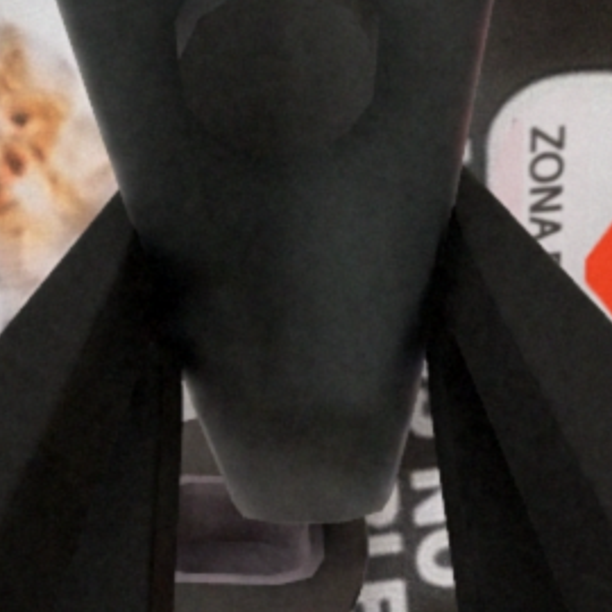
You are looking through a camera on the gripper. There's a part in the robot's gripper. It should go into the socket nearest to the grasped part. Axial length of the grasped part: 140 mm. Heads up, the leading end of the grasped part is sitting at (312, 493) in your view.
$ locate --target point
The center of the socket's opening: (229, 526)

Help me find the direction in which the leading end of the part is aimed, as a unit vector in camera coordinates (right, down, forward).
[0.05, 0.60, 0.80]

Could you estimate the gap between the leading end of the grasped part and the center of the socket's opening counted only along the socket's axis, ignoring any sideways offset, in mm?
4.9 mm

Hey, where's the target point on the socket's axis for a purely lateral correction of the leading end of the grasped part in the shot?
(231, 511)

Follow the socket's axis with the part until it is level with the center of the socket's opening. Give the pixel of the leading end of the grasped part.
(308, 509)

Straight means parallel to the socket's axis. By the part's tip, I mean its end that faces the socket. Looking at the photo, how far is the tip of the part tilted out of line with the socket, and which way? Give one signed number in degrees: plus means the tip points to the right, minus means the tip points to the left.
7°

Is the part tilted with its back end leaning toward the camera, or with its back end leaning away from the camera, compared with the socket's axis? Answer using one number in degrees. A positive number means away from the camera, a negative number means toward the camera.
-10

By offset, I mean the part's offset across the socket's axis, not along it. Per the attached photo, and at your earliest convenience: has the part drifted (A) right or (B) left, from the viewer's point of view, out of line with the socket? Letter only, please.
A

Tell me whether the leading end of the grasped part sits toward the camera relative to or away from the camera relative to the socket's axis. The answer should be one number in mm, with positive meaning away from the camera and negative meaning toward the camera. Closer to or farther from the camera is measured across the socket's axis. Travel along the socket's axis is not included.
5.6

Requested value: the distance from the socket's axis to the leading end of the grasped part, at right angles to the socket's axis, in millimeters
13.7 mm

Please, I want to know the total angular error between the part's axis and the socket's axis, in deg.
13°
